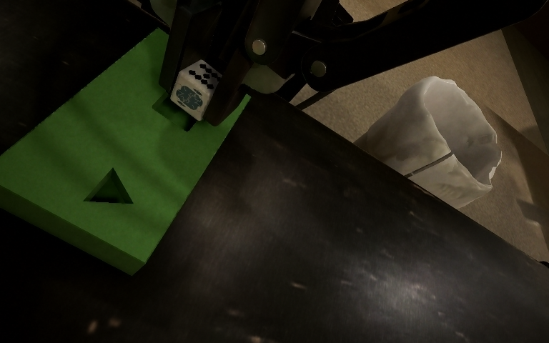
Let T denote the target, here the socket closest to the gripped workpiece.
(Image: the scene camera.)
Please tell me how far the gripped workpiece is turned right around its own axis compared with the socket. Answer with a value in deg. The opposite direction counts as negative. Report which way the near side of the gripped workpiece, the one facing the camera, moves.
-9
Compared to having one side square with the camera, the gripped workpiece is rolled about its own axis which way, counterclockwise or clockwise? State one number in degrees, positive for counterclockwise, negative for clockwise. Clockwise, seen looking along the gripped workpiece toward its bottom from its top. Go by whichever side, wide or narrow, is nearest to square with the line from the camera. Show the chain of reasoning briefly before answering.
Across its bottom, its midline runs from [179, 92] to [209, 114]
Square to the camera, that would run from [176, 95] to [211, 111]
So it's rolled about 20° clockwise
Final answer: -20
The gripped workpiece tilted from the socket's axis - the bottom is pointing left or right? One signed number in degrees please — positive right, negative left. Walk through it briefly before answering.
Bottom at [194, 103]
10 mm back along its center line: [201, 86]
If it were straight, that would be at [202, 89]
The difference has a component of 1.8 px left
At about 2.53 px/mm, that's 1.8 / 2.53 = 0.7 mm
Its top leans asin(0.7 / 10) = 4° that way, so its bottom points right
Final answer: 4
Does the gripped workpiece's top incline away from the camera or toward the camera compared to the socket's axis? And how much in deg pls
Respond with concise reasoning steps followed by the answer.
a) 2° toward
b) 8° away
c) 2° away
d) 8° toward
If it were straight, the gripped workpiece would be seen about 40° from end-on
It's seen about 48° from end-on
Its top leans 48 - 40 = 8° away from the camera, so its bottom points toward the camera
Final answer: b
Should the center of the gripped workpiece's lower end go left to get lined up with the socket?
yes
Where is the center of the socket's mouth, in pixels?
[180, 107]
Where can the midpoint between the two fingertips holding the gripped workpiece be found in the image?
[199, 96]
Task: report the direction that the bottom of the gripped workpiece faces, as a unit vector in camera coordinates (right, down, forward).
[-0.47, 0.54, 0.70]
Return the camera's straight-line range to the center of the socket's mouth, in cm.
14.8 cm
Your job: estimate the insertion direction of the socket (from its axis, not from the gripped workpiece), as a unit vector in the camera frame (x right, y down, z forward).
[-0.51, 0.40, 0.76]
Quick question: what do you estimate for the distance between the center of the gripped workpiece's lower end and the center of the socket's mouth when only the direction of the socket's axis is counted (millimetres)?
7.0 mm
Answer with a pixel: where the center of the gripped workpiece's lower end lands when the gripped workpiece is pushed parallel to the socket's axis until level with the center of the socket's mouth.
[189, 112]
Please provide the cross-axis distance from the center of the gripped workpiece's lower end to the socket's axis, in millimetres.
4.6 mm
